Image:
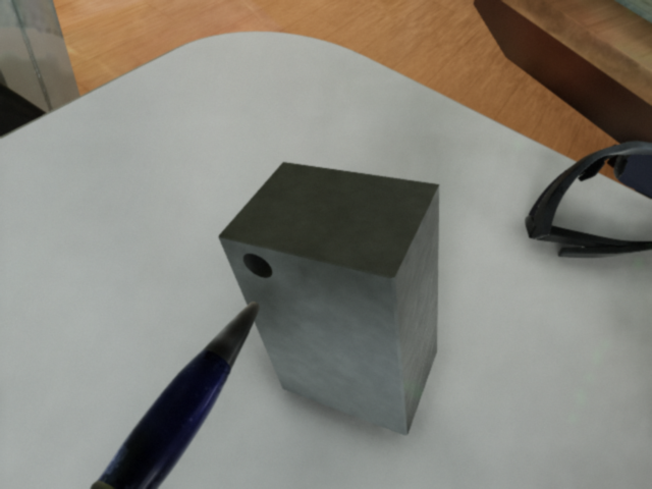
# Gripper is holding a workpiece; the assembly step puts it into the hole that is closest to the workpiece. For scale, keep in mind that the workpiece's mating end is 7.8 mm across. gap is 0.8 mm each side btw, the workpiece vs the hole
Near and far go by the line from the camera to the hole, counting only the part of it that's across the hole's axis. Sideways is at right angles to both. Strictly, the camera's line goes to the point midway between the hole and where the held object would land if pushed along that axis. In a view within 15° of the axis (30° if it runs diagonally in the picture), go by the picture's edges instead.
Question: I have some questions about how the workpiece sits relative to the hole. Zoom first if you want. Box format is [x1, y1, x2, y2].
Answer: [140, 210, 350, 420]
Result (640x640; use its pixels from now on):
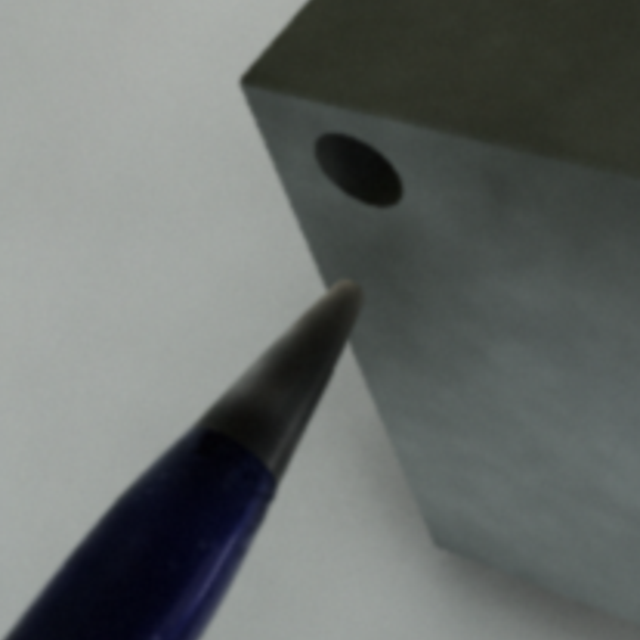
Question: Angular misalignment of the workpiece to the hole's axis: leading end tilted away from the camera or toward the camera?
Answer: Away
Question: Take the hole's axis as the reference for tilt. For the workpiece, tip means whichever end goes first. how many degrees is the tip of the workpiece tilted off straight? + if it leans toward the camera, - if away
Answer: -3°
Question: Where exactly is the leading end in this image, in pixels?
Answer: (353, 288)
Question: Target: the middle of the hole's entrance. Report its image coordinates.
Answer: (358, 170)
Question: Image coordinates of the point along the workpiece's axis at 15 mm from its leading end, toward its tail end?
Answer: (257, 424)
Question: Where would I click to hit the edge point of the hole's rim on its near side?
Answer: (373, 148)
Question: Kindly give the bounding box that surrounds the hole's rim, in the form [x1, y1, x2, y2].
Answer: [314, 133, 403, 207]
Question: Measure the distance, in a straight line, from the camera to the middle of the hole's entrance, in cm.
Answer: 13.0 cm
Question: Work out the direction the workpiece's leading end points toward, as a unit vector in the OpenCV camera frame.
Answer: [0.41, -0.63, 0.66]
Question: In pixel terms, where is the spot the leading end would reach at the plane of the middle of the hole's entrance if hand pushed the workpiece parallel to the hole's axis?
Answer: (412, 203)
